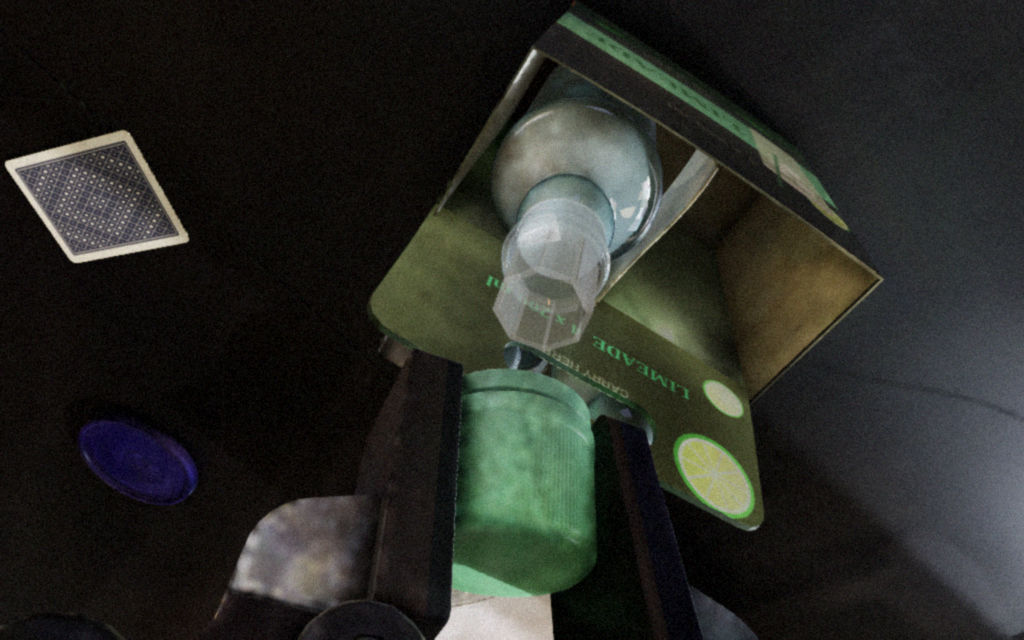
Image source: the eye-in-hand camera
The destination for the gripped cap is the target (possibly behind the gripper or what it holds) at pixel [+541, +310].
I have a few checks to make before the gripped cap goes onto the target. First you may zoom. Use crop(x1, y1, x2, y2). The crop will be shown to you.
crop(290, 110, 760, 580)
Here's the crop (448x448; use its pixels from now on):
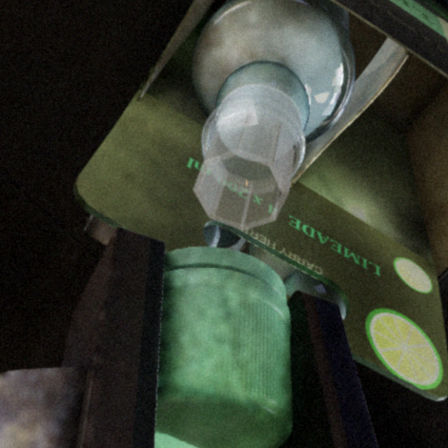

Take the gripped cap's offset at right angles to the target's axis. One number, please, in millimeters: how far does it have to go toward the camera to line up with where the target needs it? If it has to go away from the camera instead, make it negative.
-2 mm

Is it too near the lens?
Yes

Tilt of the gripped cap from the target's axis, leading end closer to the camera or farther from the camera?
closer

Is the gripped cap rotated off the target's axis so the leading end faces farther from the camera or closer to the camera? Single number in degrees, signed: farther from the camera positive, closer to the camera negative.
-10.5

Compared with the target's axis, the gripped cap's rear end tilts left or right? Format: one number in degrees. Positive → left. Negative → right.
-9.6
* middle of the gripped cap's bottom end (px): (209, 294)
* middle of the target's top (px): (239, 191)
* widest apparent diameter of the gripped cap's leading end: 153 px
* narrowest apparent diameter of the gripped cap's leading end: 89 px
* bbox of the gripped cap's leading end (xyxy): [133, 245, 286, 335]
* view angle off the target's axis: 33.5°
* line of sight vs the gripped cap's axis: 55.1°
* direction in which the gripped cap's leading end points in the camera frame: [0.05, -0.72, 0.70]
